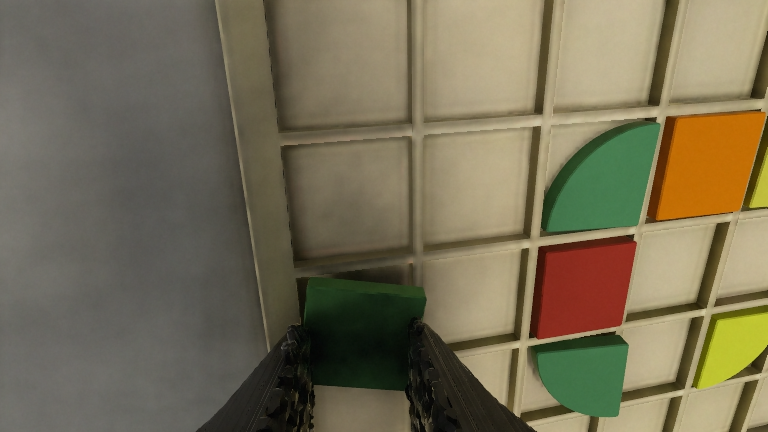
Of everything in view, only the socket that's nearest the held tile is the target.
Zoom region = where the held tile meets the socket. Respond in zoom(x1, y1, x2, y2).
zoom(260, 212, 480, 432)
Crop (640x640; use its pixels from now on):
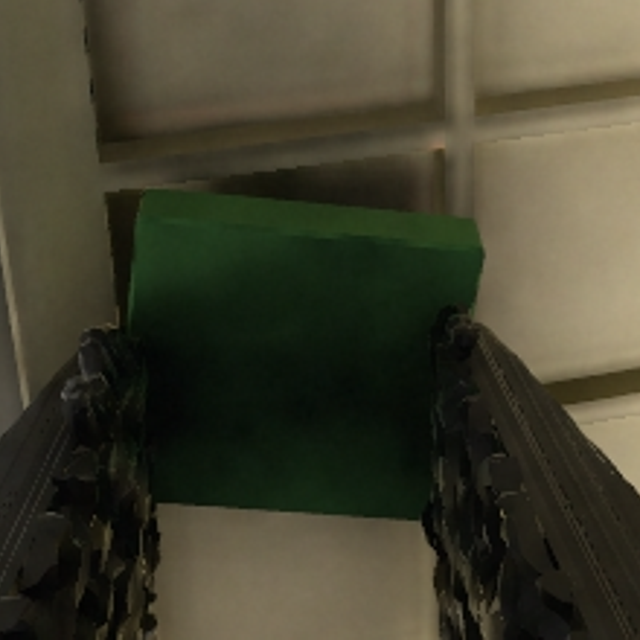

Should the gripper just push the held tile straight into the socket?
Not yet. Tilt the held tile's tail end 8 degrees to the right, pivoting on its leading end. Roll it 10 degrees anticlockwise, as seen from its tail end. Then slide it straight in.

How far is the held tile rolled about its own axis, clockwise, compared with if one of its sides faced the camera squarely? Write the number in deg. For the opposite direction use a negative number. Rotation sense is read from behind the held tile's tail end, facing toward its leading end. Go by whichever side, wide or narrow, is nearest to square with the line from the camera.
7

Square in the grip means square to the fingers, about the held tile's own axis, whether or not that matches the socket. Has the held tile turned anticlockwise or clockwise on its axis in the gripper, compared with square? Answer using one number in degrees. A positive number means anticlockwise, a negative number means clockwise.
-8
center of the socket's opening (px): (286, 317)
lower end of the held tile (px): (293, 342)
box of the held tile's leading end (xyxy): [119, 184, 478, 483]
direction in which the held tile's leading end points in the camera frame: [-0.06, -0.34, 0.94]
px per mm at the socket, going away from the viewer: 10.2
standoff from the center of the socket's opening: 0.0032 m
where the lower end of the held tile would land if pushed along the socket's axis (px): (287, 320)
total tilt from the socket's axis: 8 degrees
